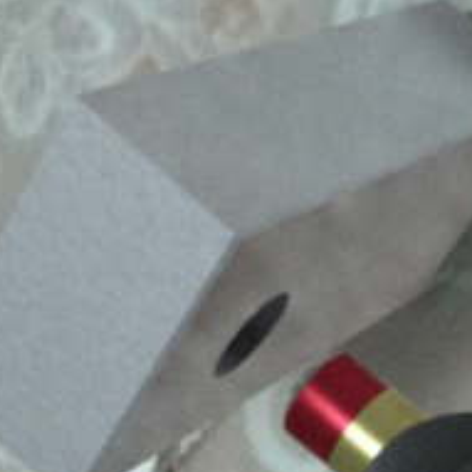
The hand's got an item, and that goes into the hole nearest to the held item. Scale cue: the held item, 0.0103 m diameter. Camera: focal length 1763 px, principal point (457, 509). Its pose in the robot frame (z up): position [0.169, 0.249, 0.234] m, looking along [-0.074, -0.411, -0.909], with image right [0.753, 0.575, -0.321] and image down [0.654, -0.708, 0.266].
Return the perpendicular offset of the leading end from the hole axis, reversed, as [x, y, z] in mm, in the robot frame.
[0.0, -2.2, -4.7]

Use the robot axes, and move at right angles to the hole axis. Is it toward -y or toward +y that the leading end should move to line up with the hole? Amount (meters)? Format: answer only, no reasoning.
-y, 0.0022 m

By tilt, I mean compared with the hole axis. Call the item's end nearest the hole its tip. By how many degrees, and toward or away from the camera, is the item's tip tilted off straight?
4 degrees, away from the camera.

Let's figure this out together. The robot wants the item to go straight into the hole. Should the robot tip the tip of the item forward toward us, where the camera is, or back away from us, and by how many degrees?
Forward toward us, 4 degrees.

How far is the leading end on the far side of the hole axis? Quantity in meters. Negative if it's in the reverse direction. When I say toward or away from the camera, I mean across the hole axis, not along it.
-0.0052

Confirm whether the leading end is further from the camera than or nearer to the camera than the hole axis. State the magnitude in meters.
nearer, 0.0052 m

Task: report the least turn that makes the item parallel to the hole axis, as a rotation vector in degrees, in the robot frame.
[0, 3, -3]

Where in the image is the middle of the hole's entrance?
(251, 335)

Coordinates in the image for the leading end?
(303, 380)

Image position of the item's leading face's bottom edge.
(273, 416)

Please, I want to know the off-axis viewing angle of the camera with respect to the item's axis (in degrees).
76°

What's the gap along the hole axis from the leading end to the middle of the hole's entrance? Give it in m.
0.0082 m

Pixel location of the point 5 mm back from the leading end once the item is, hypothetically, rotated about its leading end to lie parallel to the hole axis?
(340, 412)

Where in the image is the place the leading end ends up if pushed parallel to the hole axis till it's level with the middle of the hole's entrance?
(242, 327)
